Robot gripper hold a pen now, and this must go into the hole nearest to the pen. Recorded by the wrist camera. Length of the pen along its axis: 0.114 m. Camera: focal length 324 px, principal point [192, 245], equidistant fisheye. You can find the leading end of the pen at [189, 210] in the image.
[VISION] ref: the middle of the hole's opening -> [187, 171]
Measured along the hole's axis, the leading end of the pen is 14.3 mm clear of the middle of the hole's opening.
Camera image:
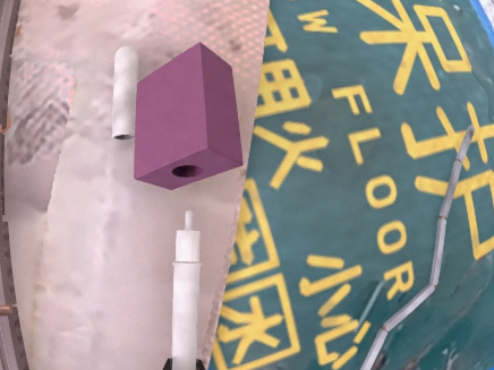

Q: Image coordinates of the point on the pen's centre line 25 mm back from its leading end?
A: [186, 272]

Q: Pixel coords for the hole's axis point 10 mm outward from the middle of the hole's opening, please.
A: [188, 195]

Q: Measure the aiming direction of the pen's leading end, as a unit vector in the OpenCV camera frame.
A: [0.03, -1.00, 0.02]

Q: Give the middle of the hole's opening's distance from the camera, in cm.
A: 13.0 cm

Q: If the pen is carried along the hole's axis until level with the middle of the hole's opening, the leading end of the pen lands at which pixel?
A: [187, 177]

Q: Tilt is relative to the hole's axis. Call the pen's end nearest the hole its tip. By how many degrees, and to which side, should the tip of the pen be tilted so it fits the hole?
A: 4° to the left

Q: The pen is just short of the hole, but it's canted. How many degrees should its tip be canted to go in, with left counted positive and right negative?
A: +4°

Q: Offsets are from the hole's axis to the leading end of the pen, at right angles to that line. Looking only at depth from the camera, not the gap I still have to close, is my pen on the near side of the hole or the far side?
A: It's on the far side.

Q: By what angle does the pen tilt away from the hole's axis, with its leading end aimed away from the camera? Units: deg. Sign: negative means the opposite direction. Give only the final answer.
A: -8

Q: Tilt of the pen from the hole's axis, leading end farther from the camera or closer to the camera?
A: Closer
